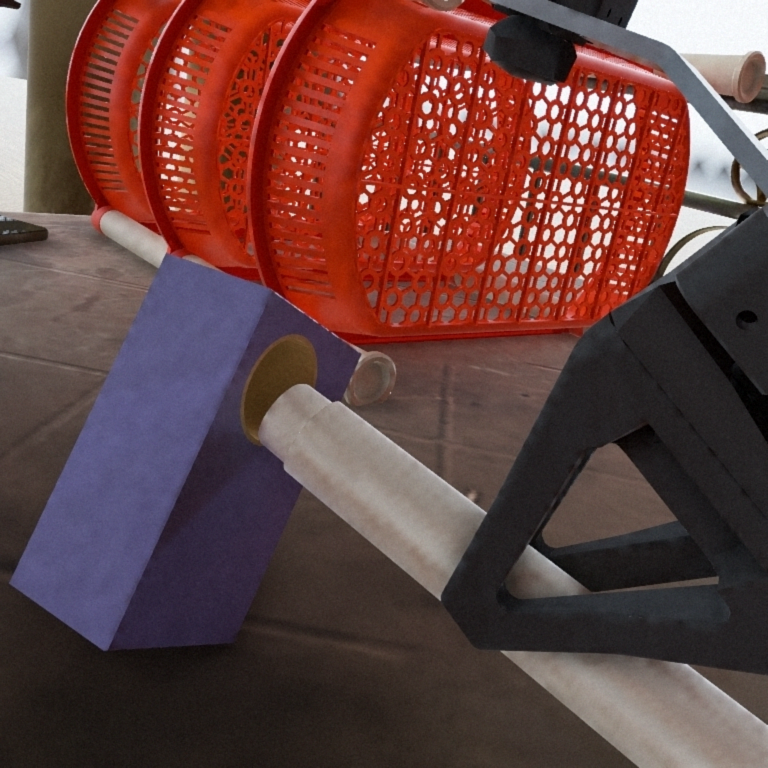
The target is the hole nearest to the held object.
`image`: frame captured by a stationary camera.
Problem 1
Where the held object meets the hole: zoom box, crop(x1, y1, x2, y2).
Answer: crop(100, 230, 500, 630)
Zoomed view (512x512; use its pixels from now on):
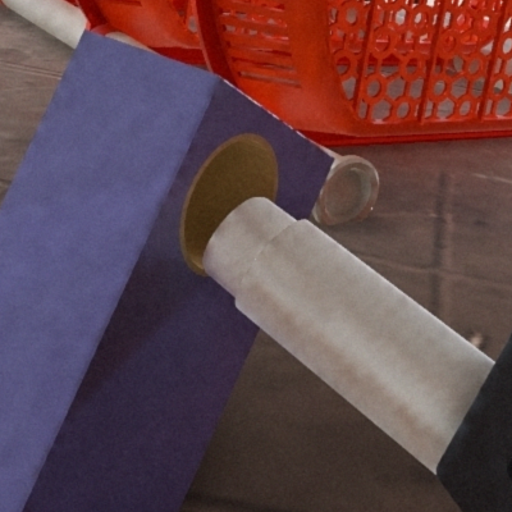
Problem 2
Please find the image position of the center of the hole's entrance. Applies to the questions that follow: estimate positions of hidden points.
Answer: (231, 205)
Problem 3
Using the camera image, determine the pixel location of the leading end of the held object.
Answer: (234, 233)
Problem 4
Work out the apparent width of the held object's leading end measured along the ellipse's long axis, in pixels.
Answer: 95 px
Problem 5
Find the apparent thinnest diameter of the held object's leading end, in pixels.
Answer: 33 px
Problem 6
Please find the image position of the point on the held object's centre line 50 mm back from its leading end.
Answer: (431, 390)
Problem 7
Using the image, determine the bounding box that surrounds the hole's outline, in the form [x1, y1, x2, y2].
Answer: [184, 139, 274, 270]
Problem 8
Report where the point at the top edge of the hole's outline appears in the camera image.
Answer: (259, 142)
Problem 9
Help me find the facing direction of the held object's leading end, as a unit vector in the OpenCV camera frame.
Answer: [-0.77, -0.58, 0.28]
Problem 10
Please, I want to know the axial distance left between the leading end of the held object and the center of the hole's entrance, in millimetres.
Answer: 4 mm
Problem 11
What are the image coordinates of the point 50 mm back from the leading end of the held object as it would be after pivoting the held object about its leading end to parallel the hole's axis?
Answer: (451, 327)
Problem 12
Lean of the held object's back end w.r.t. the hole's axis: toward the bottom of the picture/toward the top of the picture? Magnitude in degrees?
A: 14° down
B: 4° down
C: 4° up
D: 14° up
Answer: A
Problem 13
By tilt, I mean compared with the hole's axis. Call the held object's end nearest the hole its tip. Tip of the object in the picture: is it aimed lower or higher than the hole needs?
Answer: higher
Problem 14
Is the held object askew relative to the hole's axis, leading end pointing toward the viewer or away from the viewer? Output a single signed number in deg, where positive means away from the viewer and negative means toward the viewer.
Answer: -12
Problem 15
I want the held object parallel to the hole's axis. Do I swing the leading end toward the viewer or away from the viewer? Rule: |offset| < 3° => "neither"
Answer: away
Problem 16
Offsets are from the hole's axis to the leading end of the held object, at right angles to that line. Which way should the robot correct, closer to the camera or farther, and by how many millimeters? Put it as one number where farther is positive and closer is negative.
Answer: +2 mm
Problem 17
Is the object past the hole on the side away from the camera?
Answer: No
